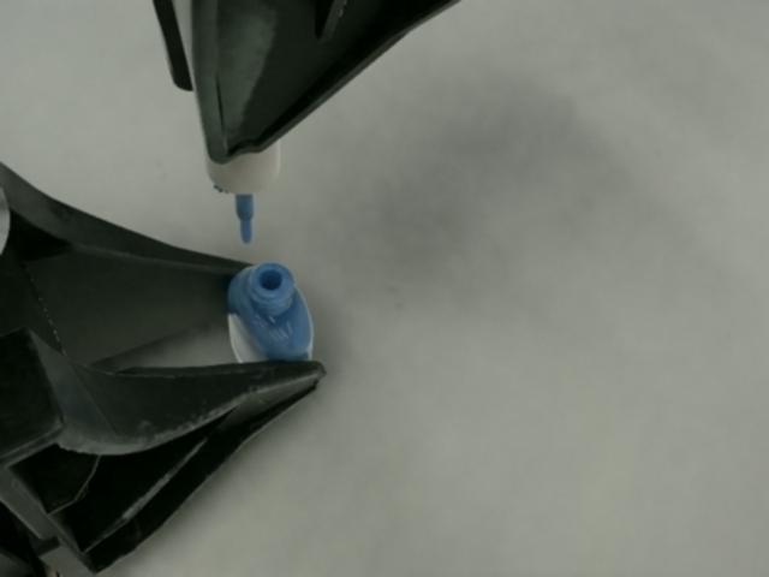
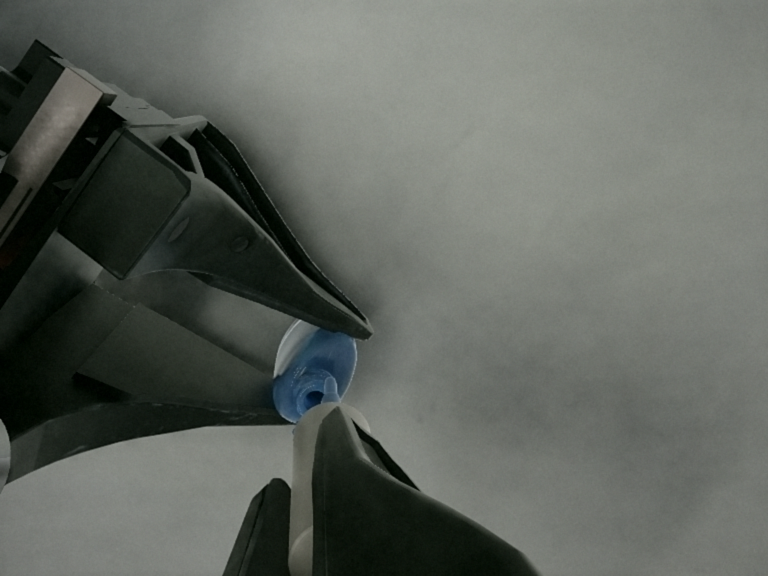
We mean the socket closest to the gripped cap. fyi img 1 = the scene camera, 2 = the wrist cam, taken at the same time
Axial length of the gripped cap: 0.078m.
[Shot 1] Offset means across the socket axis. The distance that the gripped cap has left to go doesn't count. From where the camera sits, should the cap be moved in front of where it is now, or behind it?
in front
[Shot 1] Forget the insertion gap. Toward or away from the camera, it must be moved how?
Toward the camera
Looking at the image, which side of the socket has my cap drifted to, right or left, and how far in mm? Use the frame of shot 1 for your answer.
Left, 6.2 mm
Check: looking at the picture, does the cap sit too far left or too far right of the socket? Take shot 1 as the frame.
Too far left
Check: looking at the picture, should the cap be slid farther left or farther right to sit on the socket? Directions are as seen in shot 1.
Farther right
